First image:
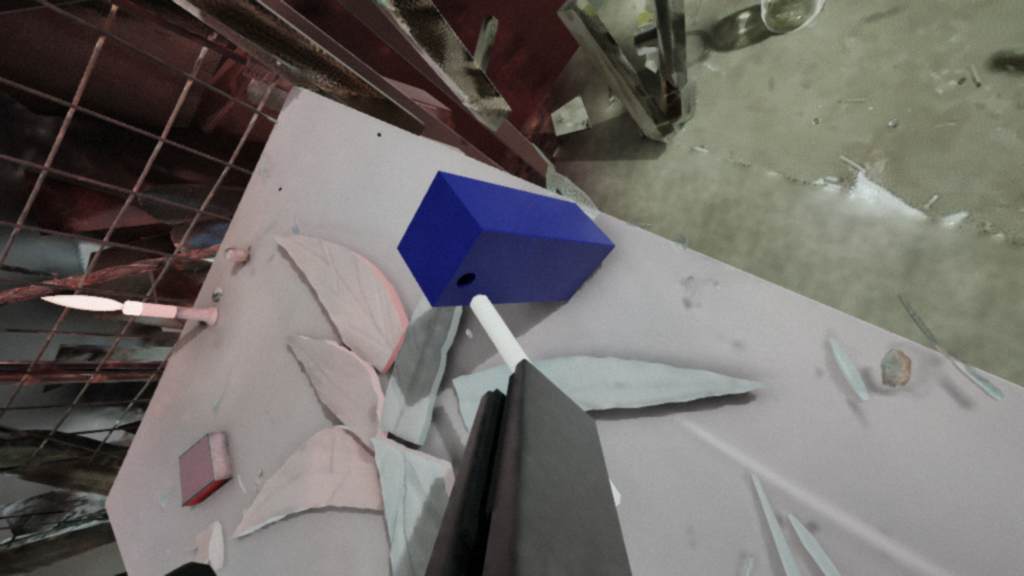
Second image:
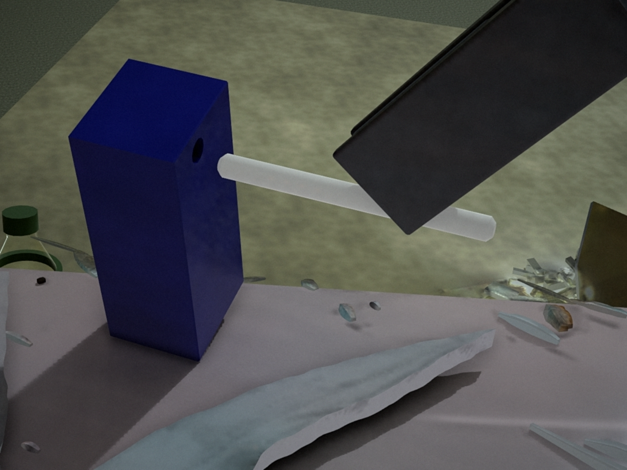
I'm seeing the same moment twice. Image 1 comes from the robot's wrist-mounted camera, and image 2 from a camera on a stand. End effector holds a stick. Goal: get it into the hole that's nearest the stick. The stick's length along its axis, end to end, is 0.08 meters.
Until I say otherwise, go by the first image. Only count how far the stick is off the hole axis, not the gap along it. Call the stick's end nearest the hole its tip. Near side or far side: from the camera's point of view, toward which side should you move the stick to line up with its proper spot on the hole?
Near side
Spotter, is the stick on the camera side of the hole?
No
